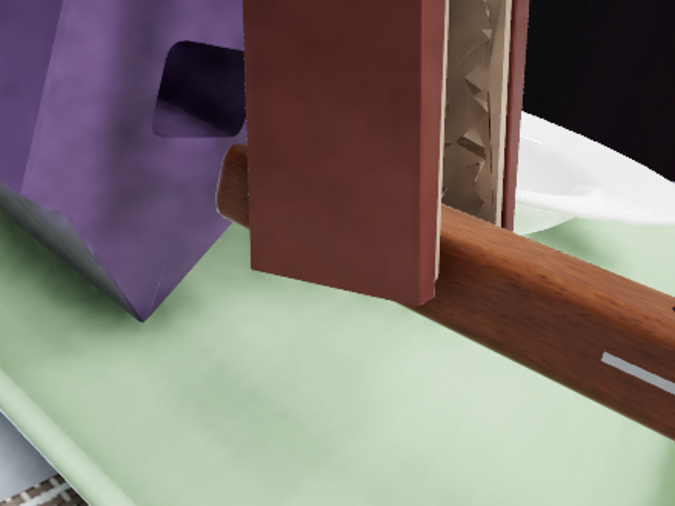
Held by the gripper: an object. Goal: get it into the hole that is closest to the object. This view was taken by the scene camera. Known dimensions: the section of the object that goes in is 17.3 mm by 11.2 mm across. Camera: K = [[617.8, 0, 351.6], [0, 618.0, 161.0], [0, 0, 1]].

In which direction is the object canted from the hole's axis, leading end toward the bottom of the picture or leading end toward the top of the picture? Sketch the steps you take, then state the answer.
Leading end at [246, 172]
50 mm back along its center line: [563, 317]
If it were straight, that would be at [554, 344]
The difference has a component of 28.3 px toward the top of the picture
At about 8.76 px/mm, that's 28.3 / 8.76 = 3.2 mm
Its rear end leans asin(3.2 / 50) = 4° that way, so its leading end points toward the bottom of the picture
So: down
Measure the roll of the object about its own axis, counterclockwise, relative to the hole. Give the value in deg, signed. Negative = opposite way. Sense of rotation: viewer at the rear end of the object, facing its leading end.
-1
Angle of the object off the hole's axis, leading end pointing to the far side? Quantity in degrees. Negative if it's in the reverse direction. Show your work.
If it were straight, the object would be seen about 54° from end-on
It's seen about 51° from end-on
Its rear end leans 54 - 51 = 3° to the near side, so its leading end points to the far side
So: 3
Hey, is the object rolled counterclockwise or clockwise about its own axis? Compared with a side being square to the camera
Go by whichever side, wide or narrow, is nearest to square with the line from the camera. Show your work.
Across its leading end, its midline runs from [238, 204] to [254, 140]
Square to the camera, that would run from [231, 203] to [260, 141]
So it's rolled about 18° counterclockwise
So: counterclockwise
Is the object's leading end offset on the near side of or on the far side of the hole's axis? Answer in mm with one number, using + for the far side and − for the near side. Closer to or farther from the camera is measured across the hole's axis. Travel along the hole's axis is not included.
-5.8
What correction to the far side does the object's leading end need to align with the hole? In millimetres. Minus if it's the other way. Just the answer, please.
5.8
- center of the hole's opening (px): [209, 93]
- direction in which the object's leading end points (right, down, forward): [-0.80, -0.32, 0.50]
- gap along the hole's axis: 19.3 mm
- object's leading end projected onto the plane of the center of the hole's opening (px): [163, 126]
